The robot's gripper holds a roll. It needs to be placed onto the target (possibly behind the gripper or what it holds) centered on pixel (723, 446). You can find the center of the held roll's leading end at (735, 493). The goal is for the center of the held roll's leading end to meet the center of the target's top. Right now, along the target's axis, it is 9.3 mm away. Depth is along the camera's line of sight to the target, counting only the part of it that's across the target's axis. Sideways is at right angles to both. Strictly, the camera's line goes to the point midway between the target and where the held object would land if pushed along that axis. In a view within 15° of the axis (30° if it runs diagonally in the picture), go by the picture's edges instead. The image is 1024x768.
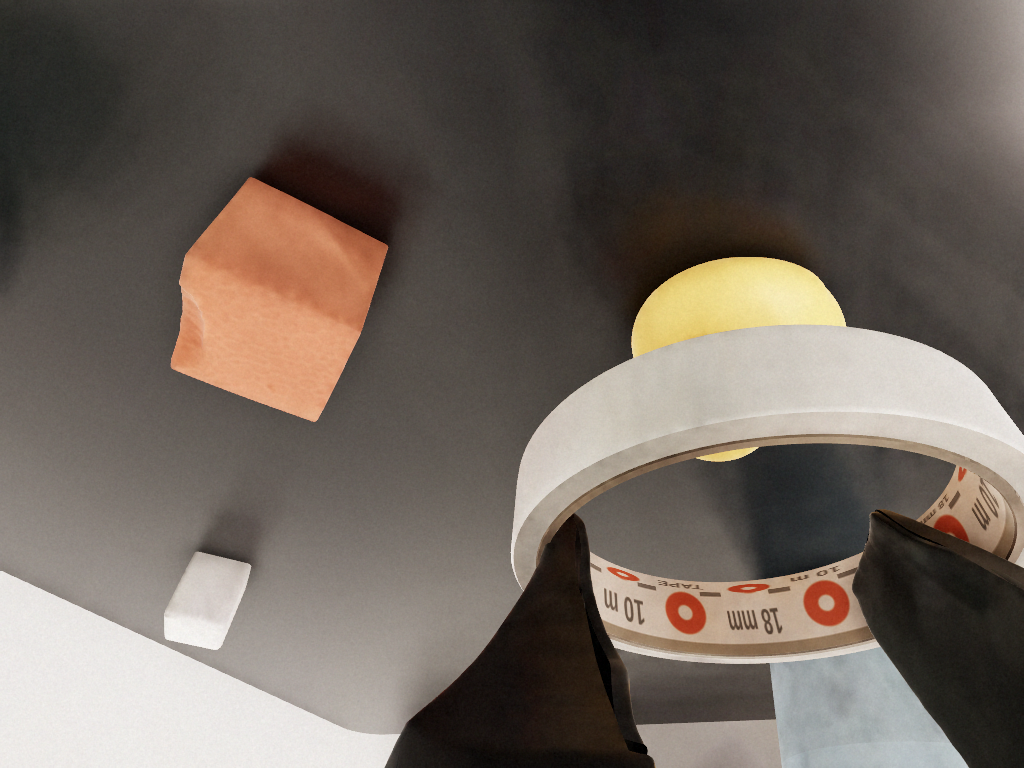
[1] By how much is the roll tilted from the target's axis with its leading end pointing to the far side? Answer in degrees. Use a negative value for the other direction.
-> 1.1
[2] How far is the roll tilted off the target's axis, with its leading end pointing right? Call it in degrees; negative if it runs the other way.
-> 0.5
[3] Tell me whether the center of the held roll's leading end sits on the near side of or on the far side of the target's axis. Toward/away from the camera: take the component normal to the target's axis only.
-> far side
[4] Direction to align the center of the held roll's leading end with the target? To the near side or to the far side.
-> near side
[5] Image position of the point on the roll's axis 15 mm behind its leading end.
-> (752, 561)
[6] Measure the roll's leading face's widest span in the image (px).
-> 487 px
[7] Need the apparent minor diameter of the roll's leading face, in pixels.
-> 267 px
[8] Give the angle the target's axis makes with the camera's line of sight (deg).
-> 53.3 degrees
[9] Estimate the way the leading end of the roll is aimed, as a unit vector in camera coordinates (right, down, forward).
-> [0.08, -0.70, 0.71]
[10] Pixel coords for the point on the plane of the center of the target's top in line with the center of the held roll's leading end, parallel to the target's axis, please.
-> (726, 456)
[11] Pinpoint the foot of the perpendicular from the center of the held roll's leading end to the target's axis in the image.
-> (733, 483)
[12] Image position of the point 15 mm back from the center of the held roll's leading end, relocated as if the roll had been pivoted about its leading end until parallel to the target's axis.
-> (753, 561)
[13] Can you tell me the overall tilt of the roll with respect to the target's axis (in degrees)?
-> 1.2 degrees
